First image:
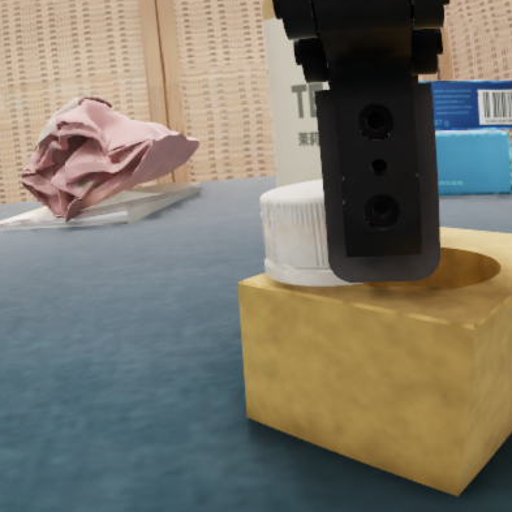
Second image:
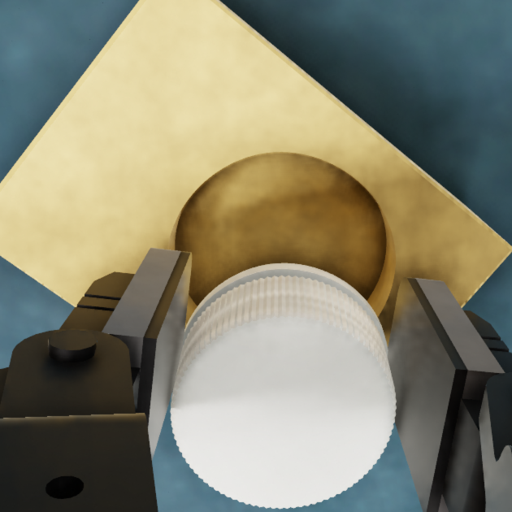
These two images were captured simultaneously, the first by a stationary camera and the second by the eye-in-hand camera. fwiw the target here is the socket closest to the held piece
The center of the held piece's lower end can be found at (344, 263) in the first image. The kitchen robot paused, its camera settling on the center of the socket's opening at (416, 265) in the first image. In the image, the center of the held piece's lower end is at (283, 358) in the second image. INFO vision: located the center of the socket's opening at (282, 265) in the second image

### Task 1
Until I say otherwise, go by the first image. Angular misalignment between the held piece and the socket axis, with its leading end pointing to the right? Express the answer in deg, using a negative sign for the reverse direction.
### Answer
3.7

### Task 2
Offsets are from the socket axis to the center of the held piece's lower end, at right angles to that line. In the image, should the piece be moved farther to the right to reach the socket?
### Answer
Yes
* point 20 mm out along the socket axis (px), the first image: (415, 181)
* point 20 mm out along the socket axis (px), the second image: (283, 305)
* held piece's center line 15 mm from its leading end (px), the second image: (284, 404)
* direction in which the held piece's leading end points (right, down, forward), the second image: [-0.08, -0.28, 0.96]
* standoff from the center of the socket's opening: 1 mm
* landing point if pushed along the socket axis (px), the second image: (283, 355)
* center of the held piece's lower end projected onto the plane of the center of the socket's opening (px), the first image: (344, 269)

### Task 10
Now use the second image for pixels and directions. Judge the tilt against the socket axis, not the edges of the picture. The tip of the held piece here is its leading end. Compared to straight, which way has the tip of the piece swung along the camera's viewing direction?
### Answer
Toward the camera

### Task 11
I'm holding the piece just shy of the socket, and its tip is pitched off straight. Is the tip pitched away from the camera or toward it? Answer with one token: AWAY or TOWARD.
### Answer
TOWARD
